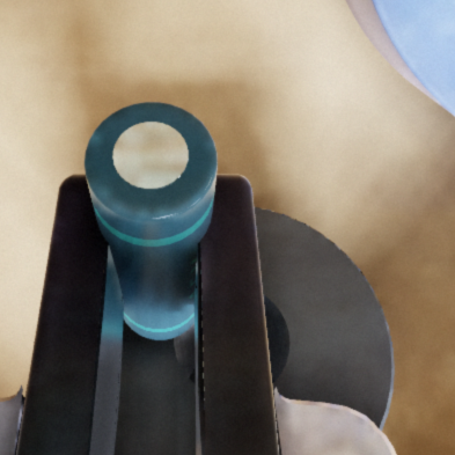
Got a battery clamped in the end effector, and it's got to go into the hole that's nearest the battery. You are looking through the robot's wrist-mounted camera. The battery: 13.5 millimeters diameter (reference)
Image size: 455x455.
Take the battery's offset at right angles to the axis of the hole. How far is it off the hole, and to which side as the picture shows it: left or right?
10.7 mm to the left
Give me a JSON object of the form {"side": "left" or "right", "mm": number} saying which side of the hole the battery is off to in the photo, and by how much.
{"side": "left", "mm": 10.7}
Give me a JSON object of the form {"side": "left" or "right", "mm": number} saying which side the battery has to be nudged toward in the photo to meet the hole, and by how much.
{"side": "right", "mm": 10.7}
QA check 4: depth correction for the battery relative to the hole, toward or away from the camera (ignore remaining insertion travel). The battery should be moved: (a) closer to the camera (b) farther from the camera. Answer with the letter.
a
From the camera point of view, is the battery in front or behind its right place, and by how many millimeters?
Behind, 6.9 mm
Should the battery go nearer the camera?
Yes
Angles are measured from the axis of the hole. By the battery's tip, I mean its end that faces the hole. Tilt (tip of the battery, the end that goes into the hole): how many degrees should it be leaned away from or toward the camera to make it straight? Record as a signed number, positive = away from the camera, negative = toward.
-8°
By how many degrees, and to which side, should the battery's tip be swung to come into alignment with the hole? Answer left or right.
3 degrees, right
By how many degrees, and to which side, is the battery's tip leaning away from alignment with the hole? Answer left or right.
3 degrees, left
